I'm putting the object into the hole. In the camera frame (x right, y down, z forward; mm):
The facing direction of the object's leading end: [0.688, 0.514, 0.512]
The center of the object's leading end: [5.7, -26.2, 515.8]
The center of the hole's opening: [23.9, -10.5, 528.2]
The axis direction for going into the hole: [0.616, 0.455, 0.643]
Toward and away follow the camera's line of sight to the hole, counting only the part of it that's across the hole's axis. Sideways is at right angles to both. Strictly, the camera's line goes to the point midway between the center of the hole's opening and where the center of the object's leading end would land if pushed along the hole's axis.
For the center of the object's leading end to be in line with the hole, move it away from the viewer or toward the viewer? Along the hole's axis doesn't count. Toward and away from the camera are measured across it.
Toward

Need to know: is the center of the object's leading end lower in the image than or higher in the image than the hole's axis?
Higher

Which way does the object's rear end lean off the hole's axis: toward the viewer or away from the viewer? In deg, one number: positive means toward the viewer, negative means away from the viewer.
-9
